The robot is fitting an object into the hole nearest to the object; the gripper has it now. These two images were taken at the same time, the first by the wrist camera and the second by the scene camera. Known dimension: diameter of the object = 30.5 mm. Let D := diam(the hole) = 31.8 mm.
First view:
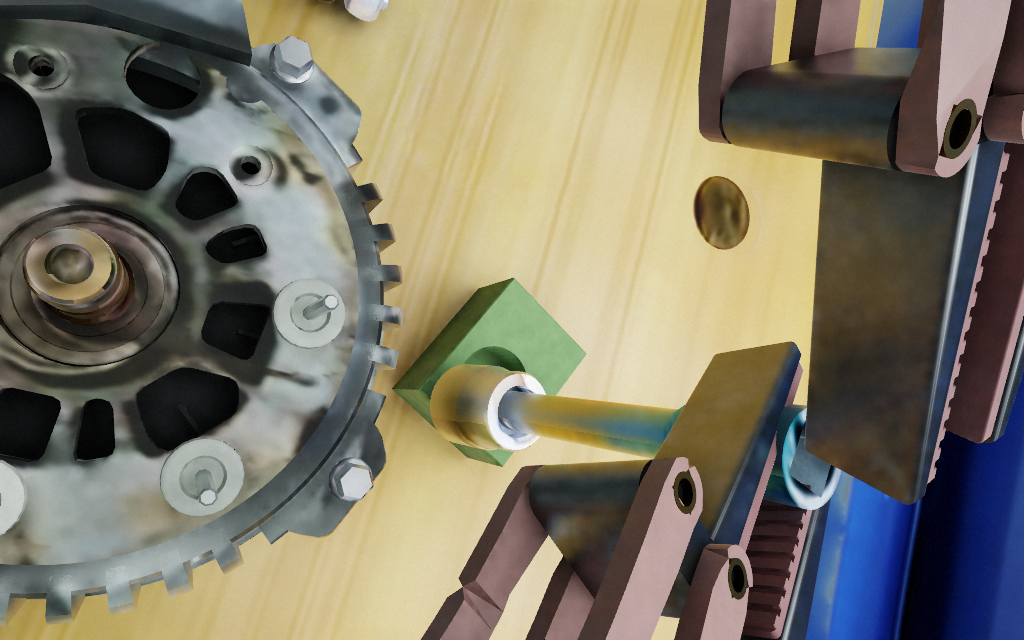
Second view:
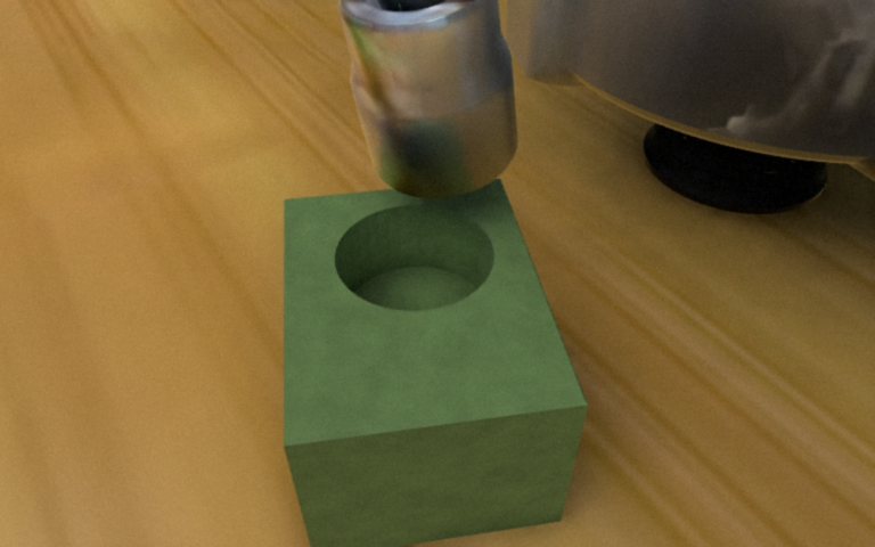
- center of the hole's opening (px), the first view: [493, 384]
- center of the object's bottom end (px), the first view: [463, 403]
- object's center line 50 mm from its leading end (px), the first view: [544, 415]
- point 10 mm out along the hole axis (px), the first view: [504, 384]
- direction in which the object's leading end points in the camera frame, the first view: [-0.59, 0.03, 0.81]
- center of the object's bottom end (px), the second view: [444, 149]
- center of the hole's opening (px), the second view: [414, 253]
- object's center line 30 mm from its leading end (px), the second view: [420, 16]
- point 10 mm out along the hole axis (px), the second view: [413, 214]
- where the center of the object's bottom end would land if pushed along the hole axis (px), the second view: [444, 196]
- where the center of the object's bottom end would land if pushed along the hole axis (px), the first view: [452, 402]
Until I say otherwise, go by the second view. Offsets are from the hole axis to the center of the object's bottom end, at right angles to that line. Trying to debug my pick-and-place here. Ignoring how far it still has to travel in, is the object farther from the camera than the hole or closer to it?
Farther
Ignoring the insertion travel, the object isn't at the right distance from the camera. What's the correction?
Bring it closer to the camera.
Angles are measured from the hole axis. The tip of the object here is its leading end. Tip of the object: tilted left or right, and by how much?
Right by 8°
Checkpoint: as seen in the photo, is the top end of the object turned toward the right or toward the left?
left
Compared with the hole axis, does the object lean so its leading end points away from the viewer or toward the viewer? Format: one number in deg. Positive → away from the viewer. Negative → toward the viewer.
6
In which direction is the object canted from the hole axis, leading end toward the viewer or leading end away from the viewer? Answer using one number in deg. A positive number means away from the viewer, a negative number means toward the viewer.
6
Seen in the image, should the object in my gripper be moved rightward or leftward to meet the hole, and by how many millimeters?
Leftward, 6.4 mm
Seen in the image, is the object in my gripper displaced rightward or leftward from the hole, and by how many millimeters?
Rightward, 6.4 mm
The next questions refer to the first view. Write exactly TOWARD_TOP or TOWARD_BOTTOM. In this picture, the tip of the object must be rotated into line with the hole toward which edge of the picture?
TOWARD_BOTTOM
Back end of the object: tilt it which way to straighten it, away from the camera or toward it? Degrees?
Toward the camera, 10°
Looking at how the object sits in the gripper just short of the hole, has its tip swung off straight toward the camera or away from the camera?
Its tip has swung 10° toward the camera.
